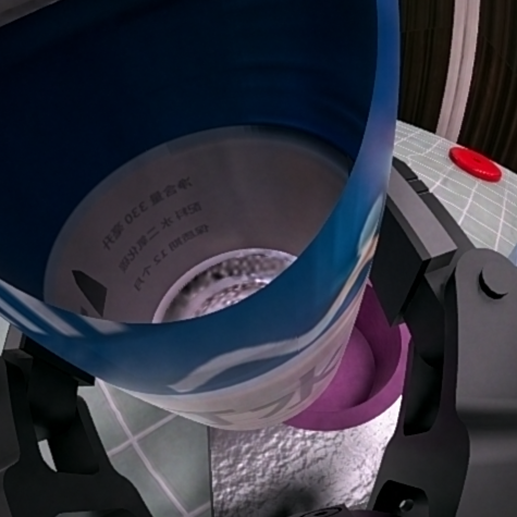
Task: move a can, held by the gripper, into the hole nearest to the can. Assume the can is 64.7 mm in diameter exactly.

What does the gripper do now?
Tilt the can's top 7° right and 9° to the far side, pivoting on its lower end. Shift the can 26.8 mm right and 15.4 mm to the far side. Then slide it straight in.
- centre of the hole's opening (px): (323, 329)
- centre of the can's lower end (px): (247, 339)
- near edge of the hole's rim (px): (311, 410)
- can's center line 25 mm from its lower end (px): (231, 305)
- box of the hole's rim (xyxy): [237, 267, 401, 411]
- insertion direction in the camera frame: [0.05, 0.75, 0.66]
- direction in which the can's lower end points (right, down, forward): [0.22, 0.65, 0.73]
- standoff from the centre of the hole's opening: 8.4 mm
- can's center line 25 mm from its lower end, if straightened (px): (246, 296)
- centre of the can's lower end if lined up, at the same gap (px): (327, 317)
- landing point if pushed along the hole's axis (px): (247, 350)
